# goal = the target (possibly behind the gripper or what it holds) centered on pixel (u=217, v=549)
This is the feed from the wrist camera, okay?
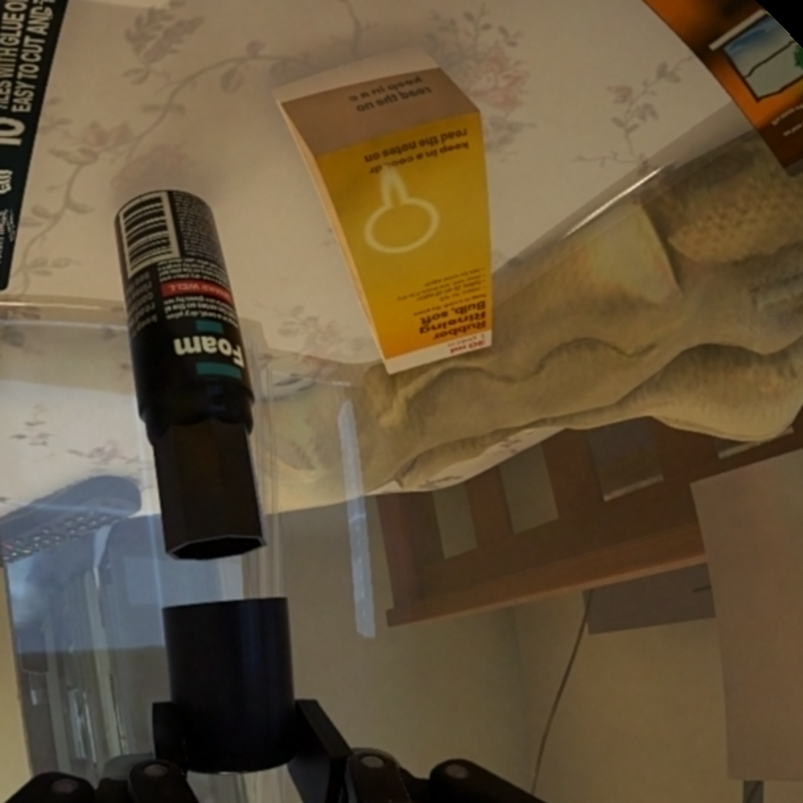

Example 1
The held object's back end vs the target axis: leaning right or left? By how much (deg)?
2 deg left
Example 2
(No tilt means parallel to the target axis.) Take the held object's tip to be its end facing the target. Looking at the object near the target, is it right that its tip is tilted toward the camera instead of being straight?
Yes
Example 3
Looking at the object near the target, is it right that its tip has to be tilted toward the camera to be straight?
No
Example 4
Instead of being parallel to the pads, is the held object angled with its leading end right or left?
left
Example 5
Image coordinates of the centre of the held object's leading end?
[224, 602]
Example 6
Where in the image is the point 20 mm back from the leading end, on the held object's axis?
[230, 675]
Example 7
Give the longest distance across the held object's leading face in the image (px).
127
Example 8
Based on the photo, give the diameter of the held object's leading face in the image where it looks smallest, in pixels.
3
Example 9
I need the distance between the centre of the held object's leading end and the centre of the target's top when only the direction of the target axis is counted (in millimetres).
15
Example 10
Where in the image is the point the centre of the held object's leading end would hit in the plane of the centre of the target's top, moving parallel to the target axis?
[217, 548]
